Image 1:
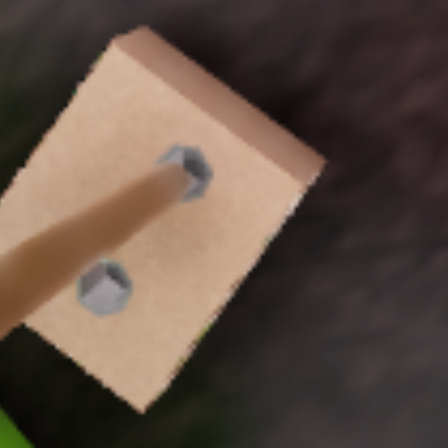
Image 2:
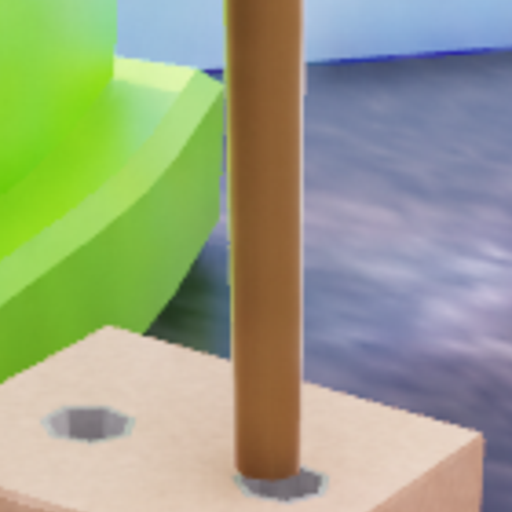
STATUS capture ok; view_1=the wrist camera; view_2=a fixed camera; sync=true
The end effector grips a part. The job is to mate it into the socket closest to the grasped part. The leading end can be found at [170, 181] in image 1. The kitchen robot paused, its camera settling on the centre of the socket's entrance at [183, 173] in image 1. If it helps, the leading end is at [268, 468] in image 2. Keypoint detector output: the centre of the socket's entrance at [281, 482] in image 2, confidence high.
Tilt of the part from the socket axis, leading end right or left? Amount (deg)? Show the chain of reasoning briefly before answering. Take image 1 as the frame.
Leading end at [170, 181]
50 mm back along its center line: [56, 256]
If it were straight, that would be at [90, 244]
The difference has a component of 33.5 px left
At about 10.51 px/mm, that's 33.5 / 10.51 = 3.2 mm
Its back end leans asin(3.2 / 50) = 4° that way, so its leading end points right
Answer: 4 degrees right
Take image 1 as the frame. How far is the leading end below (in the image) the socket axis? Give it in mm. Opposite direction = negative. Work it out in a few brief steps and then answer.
Leading end at [170, 181], socket at [183, 173]
Gap along the axis ≈ 0.4 mm
Pushed straight in, it lands at [171, 180]
Its miss has a component of 7.4 px down in the image
Scale that way ≈ 9.14 px/mm
Offset = 7.4 / 9.14 = 0.8 mm
Answer: 0.8
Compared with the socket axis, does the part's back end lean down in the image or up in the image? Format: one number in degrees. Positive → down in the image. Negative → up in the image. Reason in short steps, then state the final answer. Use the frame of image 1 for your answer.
Leading end at [170, 181]
50 mm back along its center line: [56, 256]
If it were straight, that would be at [90, 244]
The difference has a component of 12.7 px down in the image
At about 10.84 px/mm, that's 12.7 / 10.84 = 1.2 mm
Its back end leans asin(1.2 / 50) = 1° that way, so its leading end points up in the image
Answer: 1
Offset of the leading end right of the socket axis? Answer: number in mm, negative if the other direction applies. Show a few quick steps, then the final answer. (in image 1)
Leading end at [170, 181], socket at [183, 173]
Gap along the axis ≈ 0.4 mm
Pushed straight in, it lands at [171, 180]
Its miss has a component of 12.0 px left
Scale that way ≈ 8.94 px/mm
Offset = 12.0 / 8.94 = 1.3 mm
Answer: -1.3
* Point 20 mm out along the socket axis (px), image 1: [155, 196]
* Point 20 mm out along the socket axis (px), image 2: [288, 197]
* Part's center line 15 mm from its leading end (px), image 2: [267, 252]
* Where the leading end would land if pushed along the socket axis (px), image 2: [268, 473]
